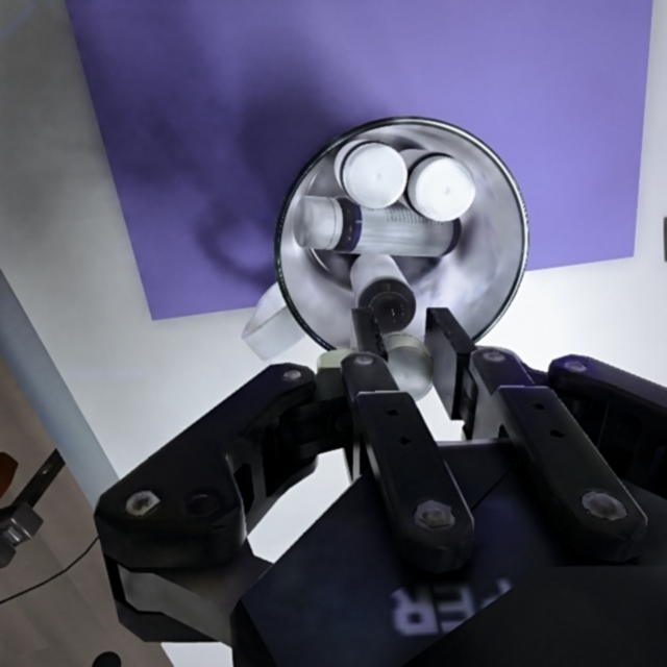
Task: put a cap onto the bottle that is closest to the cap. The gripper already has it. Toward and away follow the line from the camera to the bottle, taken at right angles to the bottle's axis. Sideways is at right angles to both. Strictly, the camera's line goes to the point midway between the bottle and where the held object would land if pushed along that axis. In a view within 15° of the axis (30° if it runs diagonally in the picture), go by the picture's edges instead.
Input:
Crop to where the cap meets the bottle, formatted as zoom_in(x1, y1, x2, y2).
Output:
zoom_in(330, 270, 470, 410)
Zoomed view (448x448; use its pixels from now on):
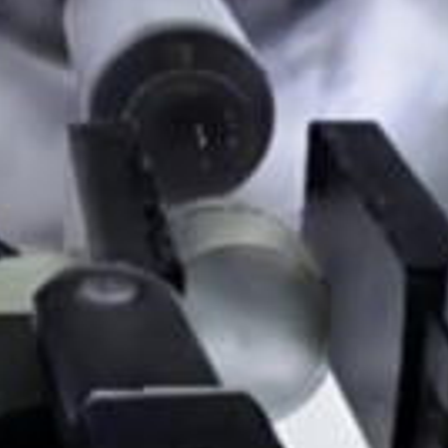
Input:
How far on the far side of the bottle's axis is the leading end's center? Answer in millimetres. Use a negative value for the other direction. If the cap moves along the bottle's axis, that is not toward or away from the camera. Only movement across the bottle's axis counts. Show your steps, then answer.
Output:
Leading end at (214, 291), bottle at (191, 143)
Gap along the axis ≈ 25.4 mm
Pushed straight on, it lands at (186, 209)
Its miss has a component of 60.1 px further from the camera
Scale that way ≈ 7.68 px/mm
Offset = 60.1 / 7.68 = 7.8 mm
Answer: +7.8
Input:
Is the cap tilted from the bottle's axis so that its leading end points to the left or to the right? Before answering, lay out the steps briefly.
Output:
Leading end at (214, 291)
10 mm back along its center line: (231, 327)
If it were straight, that would be at (227, 329)
The difference has a component of 4.5 px to the right
At about 9.82 px/mm, that's 4.5 / 9.82 = 0.5 mm
Its back end leans asin(0.5 / 10) = 3° that way, so its leading end points to the left
Answer: Left
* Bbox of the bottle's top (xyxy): [124, 79, 257, 205]
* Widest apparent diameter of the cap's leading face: 200 px
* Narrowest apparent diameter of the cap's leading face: 182 px
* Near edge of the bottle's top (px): (169, 83)
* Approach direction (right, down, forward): [-0.02, -0.35, 0.94]
